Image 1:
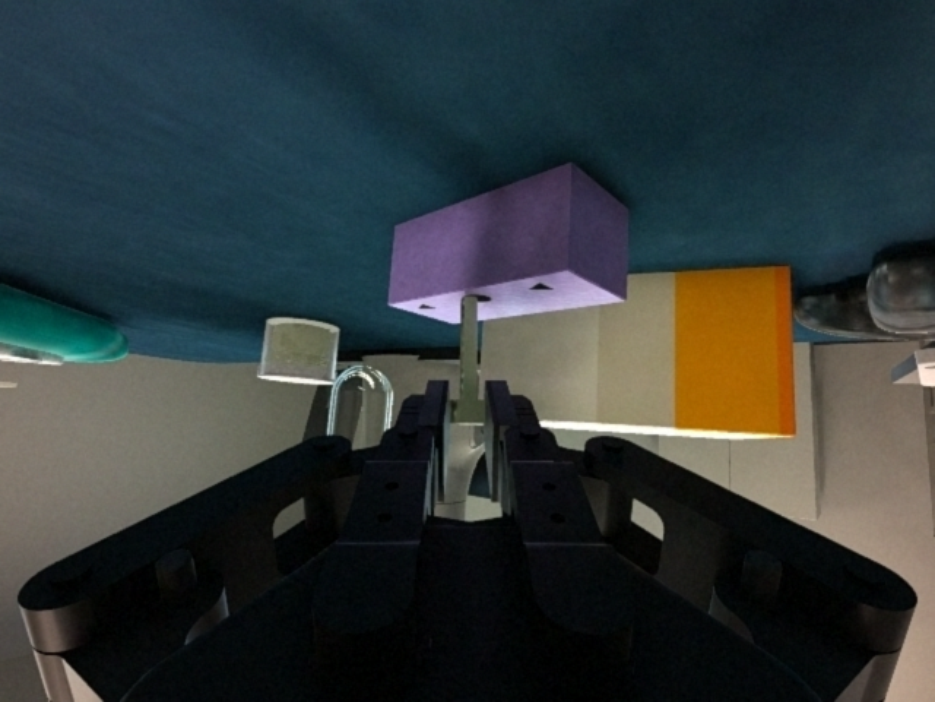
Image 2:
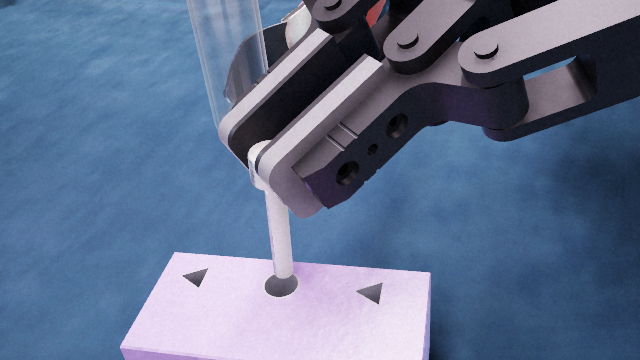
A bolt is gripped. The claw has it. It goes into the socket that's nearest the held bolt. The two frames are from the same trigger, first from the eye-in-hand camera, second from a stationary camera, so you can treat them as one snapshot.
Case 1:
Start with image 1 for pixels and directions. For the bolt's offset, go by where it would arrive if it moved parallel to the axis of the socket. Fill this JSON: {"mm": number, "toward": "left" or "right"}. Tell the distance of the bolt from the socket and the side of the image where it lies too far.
{"mm": 2.8, "toward": "left"}
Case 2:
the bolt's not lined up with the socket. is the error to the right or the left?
to the left
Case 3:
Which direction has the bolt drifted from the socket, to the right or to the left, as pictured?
It has drifted to the left.
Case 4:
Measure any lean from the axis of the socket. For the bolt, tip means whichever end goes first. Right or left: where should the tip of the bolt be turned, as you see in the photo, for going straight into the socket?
right
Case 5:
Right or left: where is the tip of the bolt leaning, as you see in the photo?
left
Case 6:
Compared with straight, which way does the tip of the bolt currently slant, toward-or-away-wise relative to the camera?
Away from the camera
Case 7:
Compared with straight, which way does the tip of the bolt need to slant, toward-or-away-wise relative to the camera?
Toward the camera
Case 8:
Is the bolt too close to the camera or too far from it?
Too close
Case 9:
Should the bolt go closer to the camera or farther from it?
Farther
